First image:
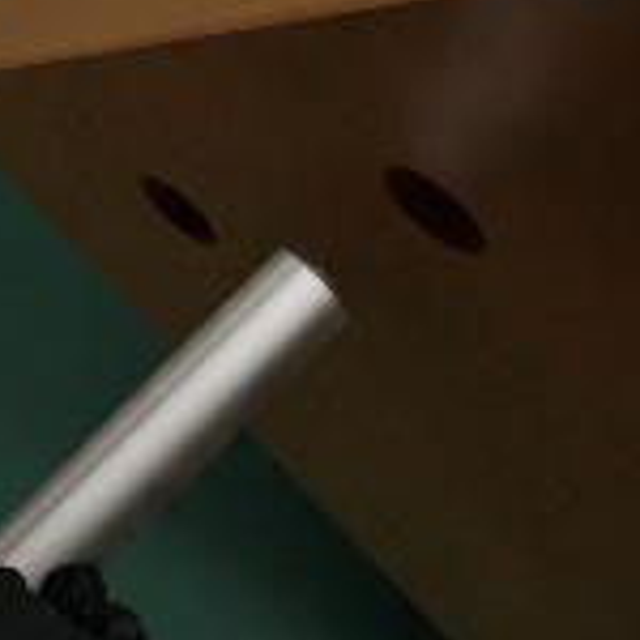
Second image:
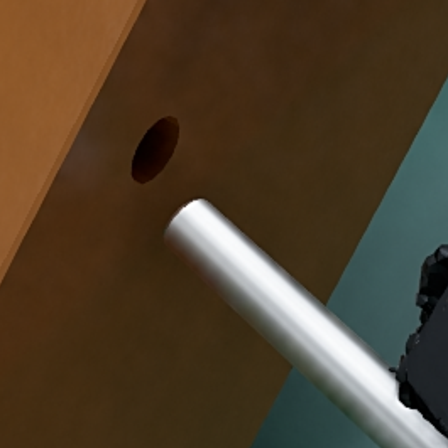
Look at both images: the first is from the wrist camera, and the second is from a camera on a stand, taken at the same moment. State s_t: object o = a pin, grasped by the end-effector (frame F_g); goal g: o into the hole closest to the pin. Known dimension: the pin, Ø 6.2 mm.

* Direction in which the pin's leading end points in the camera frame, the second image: [-0.62, -0.57, 0.54]
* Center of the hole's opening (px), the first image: (433, 210)
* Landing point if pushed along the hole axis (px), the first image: (387, 199)
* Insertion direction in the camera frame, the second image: [-0.73, -0.41, 0.55]
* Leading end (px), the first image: (321, 277)
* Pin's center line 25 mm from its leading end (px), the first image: (33, 567)
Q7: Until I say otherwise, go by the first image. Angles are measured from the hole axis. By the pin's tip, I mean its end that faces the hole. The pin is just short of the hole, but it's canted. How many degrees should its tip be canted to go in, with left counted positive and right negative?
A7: +4.6°
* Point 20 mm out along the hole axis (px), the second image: (316, 242)
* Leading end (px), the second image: (182, 219)
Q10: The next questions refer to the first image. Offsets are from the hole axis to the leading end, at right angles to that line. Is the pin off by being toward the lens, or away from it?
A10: Away from the lens, 4 mm.
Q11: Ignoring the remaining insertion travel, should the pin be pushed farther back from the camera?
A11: No.
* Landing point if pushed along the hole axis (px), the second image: (130, 188)
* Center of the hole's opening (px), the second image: (155, 150)
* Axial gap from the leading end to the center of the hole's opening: 7 mm
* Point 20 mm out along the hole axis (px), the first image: (229, 454)
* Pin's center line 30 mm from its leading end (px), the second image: (411, 429)
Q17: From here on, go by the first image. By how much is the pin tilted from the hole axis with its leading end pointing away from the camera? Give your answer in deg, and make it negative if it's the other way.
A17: -9.8
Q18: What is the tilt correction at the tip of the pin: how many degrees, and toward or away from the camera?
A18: 9.8° away from the camera
